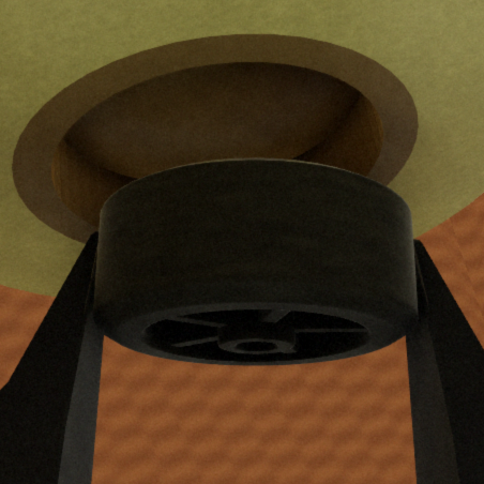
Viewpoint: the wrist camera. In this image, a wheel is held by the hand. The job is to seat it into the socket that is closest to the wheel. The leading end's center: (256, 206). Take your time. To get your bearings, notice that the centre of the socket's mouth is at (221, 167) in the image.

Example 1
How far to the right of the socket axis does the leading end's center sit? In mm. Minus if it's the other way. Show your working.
Leading end at (256, 206), socket at (221, 167)
Gap along the axis ≈ 7.1 mm
Pushed straight in, it lands at (249, 162)
Its miss has a component of 27.6 px to the right
Scale that way ≈ 7.26 px/mm
Offset = 27.6 / 7.26 = 3.8 mm
Answer: +3.8

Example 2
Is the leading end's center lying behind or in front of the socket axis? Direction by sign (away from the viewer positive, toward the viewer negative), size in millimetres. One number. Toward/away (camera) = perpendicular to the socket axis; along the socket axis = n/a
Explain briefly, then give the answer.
Leading end at (256, 206), socket at (221, 167)
Gap along the axis ≈ 7.1 mm
Pushed straight in, it lands at (249, 162)
Its miss has a component of 0.4 px toward the viewer
Scale that way ≈ 3.78 px/mm
Offset = 0.4 / 3.78 = 0.1 mm
Answer: -0.1

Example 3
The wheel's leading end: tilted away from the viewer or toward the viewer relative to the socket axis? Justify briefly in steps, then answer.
Leading end at (256, 206)
10 mm back along its center line: (256, 278)
If it were straight, that would be at (268, 274)
The difference has a component of 3.6 px away from the viewer
At about 3.11 px/mm, that's 3.6 / 3.11 = 1.2 mm
Its back end leans asin(1.2 / 10) = 7° that way, so its leading end points toward the viewer
Answer: toward

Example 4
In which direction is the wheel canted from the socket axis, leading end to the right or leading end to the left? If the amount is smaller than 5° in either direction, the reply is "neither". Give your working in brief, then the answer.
Leading end at (256, 206)
10 mm back along its center line: (256, 278)
If it were straight, that would be at (268, 274)
The difference has a component of 12.6 px to the left
At about 7.72 px/mm, that's 12.6 / 7.72 = 1.6 mm
Its back end leans asin(1.6 / 10) = 9° that way, so its leading end points to the right
Answer: right
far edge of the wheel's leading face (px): (264, 251)
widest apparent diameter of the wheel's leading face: 284 px
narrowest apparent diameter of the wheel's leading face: 105 px
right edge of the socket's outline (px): (383, 140)
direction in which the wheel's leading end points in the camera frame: [-0.01, -0.94, 0.35]
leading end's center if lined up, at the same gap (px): (229, 212)
